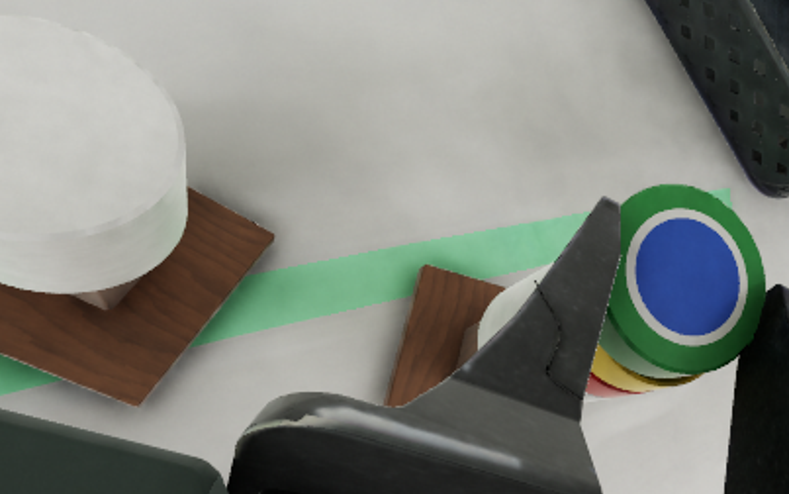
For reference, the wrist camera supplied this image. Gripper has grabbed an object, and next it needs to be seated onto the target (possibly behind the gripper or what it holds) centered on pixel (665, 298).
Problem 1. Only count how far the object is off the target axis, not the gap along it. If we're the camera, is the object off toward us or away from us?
toward us
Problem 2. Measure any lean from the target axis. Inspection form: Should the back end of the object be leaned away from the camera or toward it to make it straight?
The back end should be leaned 7° away from the camera.
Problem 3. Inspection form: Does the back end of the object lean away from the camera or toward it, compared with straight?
The back end leans 7° toward the camera.
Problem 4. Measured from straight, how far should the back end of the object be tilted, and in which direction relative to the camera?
7°, away from the camera
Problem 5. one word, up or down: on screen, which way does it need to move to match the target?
down
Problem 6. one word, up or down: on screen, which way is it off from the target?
up
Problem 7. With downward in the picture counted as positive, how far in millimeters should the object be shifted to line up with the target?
+3 mm
